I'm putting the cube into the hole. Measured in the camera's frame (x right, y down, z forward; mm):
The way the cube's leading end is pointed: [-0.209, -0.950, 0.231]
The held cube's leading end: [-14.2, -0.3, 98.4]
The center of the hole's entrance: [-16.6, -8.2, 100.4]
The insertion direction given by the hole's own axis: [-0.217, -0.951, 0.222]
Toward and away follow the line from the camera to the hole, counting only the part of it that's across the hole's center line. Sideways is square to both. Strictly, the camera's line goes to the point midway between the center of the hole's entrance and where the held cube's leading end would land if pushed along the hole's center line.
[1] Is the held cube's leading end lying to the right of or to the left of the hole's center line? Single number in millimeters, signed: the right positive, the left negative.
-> 0.5
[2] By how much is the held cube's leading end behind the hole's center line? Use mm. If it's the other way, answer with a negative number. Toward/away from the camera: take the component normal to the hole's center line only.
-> -0.1
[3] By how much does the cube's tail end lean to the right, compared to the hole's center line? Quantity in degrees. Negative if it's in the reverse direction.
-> -1
